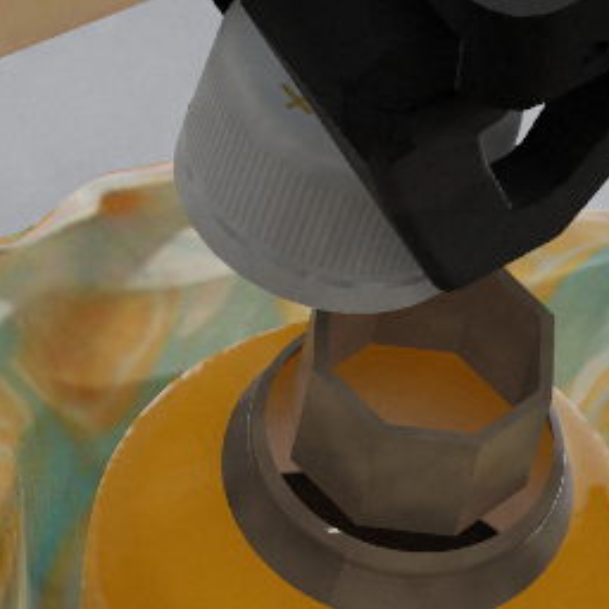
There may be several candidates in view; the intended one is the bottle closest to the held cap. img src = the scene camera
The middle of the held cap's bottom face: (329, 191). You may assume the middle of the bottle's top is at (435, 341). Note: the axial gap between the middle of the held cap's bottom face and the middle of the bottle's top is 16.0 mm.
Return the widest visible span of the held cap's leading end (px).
321 px
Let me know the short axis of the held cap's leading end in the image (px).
231 px
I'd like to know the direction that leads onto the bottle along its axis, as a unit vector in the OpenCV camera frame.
[-0.16, 0.57, 0.80]
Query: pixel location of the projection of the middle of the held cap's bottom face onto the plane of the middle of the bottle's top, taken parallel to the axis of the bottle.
(306, 287)
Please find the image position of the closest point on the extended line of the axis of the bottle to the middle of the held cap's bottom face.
(460, 246)
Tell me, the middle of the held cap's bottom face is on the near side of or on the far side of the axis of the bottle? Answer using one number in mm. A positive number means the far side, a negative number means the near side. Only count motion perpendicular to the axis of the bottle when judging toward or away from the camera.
3
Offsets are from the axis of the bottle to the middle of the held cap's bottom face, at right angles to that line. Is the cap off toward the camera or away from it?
away
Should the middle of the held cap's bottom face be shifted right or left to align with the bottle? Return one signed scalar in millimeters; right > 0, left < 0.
14
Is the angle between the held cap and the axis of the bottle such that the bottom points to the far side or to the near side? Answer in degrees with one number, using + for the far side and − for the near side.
-6
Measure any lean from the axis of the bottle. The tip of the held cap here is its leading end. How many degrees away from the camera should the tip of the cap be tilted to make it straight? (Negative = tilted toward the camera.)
6°
